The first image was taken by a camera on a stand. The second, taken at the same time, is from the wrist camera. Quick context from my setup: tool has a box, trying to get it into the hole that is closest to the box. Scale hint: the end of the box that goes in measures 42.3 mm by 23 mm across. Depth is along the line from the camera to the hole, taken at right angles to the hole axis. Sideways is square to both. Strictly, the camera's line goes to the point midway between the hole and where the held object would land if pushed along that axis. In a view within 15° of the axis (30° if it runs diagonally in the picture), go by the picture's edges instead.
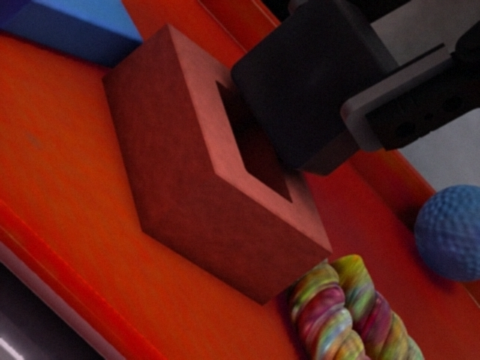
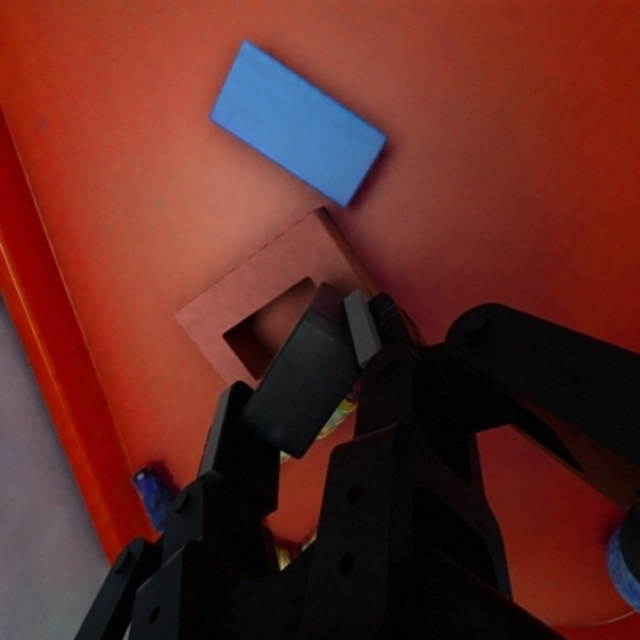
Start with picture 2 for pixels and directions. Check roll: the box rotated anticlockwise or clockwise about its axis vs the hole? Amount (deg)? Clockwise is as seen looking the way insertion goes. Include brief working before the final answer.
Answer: Across its leading end, its midline runs from (294, 325) to (346, 357)
Matched to the hole, that would run from (303, 316) to (337, 365)
So it's rolled about 24° anticlockwise
So: 24° anticlockwise
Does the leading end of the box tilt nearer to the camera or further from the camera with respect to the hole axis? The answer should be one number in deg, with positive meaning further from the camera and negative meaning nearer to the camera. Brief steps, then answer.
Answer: Leading end at (320, 341)
30 mm back along its center line: (308, 372)
If it were straight, that would be at (307, 375)
The difference has a component of 2.6 px nearer to the camera
At about 2.96 px/mm, that's 2.6 / 2.96 = 0.9 mm
Its rear end leans asin(0.9 / 30) = 2° that way, so its leading end points further from the camera
So: +2
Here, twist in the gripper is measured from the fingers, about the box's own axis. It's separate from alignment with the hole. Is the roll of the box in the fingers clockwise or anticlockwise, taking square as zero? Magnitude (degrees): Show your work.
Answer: Across its leading end, its midline runs from (294, 325) to (346, 357)
Square in the fingers, that would run from (301, 318) to (339, 364)
So it's rolled about 20° anticlockwise
So: 20° anticlockwise
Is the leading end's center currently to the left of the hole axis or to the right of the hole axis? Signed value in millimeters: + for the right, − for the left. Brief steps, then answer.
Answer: Leading end at (320, 341), hole at (281, 331)
Gap along the axis ≈ 3.1 mm
Pushed straight in, it lands at (321, 338)
Its miss has a component of 39.1 px to the right
Scale that way ≈ 2.62 px/mm
Offset = 39.1 / 2.62 = 14.9 mm
So: +14.9
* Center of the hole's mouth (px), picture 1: (253, 140)
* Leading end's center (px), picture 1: (273, 126)
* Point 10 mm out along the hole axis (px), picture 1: (277, 122)
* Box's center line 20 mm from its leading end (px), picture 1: (319, 87)
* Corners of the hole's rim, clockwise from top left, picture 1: (214, 78), (261, 113), (294, 205), (246, 171)
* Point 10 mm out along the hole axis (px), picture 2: (275, 340)
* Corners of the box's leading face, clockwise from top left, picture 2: (322, 280), (376, 313), (318, 397), (268, 367)
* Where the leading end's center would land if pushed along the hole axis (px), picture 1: (266, 132)
